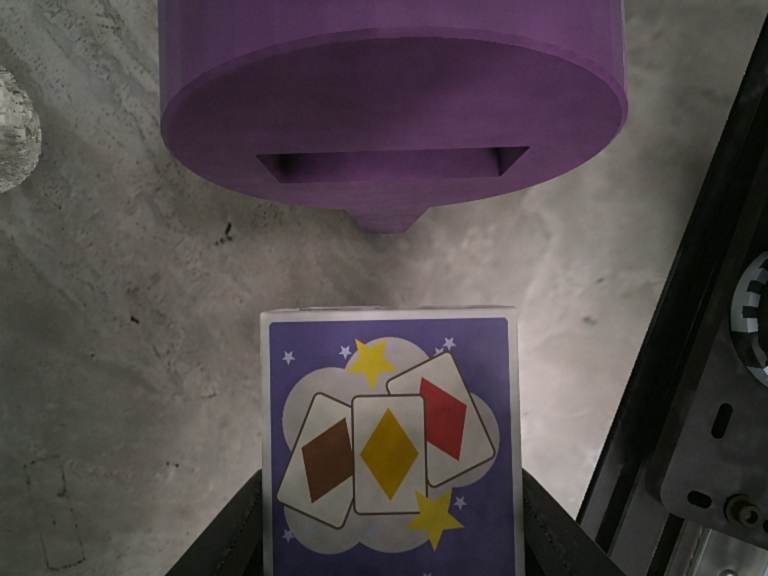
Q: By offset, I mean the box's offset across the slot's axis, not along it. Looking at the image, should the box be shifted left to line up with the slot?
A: No
